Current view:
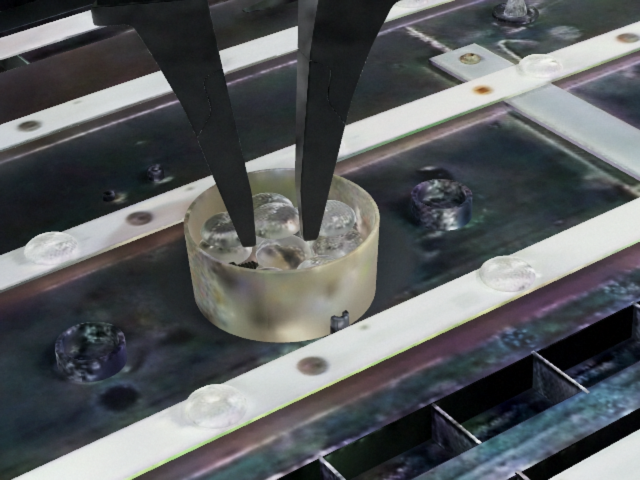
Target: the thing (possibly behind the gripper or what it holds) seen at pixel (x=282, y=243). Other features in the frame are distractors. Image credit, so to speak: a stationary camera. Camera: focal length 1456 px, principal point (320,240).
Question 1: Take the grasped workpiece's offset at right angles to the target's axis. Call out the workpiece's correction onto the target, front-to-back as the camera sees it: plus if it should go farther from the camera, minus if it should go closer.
-3.2 mm

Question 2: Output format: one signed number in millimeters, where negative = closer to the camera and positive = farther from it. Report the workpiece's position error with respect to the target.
3.2

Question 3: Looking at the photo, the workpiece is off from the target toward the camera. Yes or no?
No

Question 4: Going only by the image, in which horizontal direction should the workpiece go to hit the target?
Rightward
